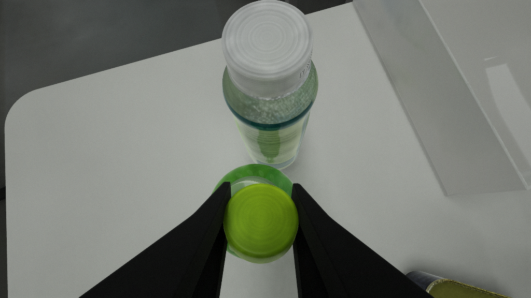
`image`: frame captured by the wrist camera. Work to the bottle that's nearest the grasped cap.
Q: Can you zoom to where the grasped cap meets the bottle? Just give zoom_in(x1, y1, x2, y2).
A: zoom_in(190, 130, 340, 280)
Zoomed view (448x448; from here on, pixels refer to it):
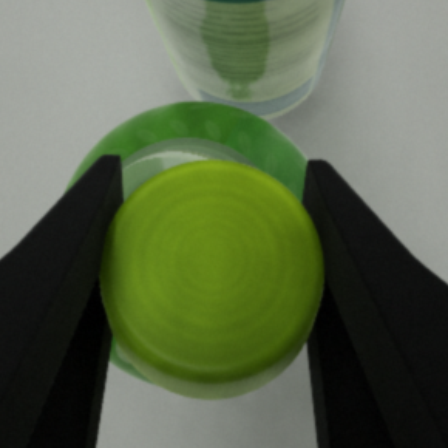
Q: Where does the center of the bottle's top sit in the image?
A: (163, 236)
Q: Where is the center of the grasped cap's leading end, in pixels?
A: (211, 285)
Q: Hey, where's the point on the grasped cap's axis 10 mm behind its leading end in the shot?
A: (212, 262)
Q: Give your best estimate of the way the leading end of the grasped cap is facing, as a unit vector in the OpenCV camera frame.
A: [-0.02, 0.55, 0.84]
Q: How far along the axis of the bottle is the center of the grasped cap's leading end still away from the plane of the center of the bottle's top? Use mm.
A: Hard to tell from nearly end-on: about 9 to 22 mm. A side view would help.
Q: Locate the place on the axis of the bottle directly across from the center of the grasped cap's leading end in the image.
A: (153, 235)
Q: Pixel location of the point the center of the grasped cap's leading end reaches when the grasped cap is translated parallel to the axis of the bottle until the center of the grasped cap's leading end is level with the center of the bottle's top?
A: (216, 281)
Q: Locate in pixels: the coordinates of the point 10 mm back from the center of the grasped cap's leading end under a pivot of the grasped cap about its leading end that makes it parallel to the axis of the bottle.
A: (206, 289)
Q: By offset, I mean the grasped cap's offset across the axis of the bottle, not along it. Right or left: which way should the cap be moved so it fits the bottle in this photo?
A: left
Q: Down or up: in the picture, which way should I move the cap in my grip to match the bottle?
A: up
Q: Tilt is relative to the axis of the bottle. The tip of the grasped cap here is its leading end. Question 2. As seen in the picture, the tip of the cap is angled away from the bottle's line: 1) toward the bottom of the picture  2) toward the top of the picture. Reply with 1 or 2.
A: 1
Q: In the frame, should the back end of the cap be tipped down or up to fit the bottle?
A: down
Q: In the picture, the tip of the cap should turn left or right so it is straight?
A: right
